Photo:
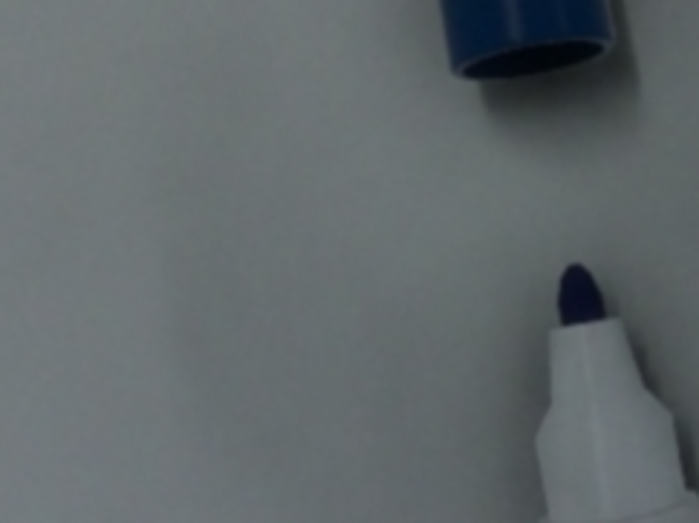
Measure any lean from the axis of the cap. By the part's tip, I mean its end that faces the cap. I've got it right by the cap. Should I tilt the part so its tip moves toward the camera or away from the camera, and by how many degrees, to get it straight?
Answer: Tip toward the camera, 7°
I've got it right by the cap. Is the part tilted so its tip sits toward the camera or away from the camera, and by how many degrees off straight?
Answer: Tip away from the camera, 7°
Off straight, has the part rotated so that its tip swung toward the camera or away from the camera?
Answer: Away from the camera
